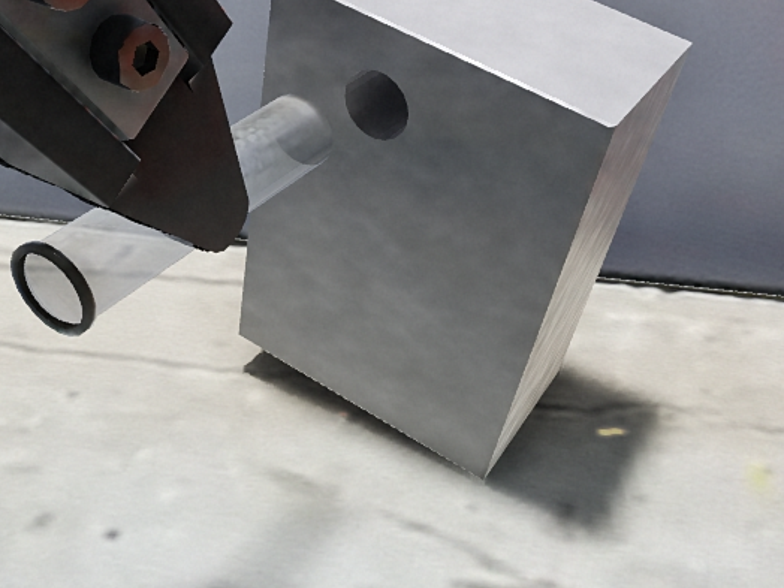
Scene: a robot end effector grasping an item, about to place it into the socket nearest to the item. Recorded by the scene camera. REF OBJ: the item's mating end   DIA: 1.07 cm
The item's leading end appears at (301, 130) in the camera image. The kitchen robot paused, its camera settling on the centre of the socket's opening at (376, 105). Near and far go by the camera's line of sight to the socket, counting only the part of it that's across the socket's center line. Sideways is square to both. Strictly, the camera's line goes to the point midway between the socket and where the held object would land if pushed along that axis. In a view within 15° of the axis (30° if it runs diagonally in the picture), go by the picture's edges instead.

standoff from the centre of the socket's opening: 1.59 cm
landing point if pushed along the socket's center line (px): (363, 90)
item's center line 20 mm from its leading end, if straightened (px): (204, 191)
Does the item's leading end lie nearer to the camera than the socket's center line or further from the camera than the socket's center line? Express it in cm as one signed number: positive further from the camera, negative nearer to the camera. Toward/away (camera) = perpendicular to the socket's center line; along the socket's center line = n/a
0.05
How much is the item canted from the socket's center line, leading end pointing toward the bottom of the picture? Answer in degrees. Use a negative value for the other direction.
-0.1
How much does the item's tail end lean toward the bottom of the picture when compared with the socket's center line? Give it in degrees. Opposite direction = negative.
0.1
